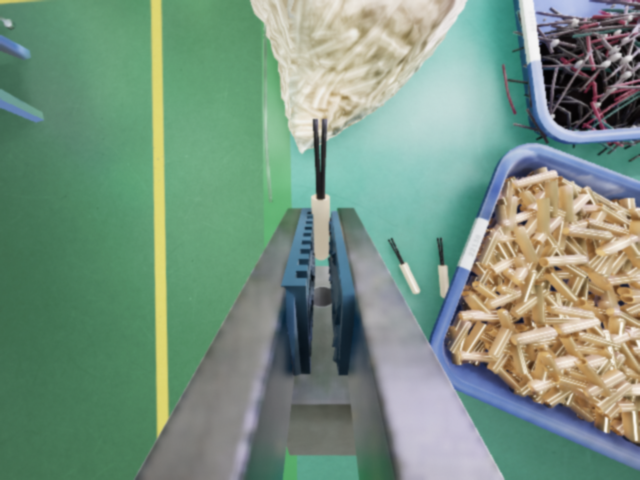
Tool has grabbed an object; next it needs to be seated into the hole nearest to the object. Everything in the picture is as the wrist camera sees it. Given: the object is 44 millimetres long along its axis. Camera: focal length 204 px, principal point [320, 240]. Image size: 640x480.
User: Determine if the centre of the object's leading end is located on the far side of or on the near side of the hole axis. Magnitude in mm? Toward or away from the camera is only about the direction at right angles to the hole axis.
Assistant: near side, 3 mm

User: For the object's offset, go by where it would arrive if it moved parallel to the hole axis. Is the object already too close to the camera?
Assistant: Yes

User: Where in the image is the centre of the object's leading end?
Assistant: [321, 257]

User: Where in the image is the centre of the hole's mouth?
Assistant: [322, 296]

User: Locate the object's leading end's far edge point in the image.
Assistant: [321, 252]

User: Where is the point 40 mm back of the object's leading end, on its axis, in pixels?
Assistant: [320, 134]

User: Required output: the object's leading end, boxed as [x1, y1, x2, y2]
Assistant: [313, 252, 328, 261]

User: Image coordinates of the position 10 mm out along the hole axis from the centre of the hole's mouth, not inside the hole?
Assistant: [321, 279]

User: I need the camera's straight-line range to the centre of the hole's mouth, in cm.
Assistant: 9.2 cm

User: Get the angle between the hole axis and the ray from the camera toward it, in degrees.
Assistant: 43 degrees

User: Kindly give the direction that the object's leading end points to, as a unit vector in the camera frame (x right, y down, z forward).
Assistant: [0.01, 0.85, 0.53]

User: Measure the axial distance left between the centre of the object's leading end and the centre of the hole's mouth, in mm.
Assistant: 23 mm

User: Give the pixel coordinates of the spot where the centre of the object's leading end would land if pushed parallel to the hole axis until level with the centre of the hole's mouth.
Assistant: [322, 301]

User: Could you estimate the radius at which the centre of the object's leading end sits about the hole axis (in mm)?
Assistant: 3 mm
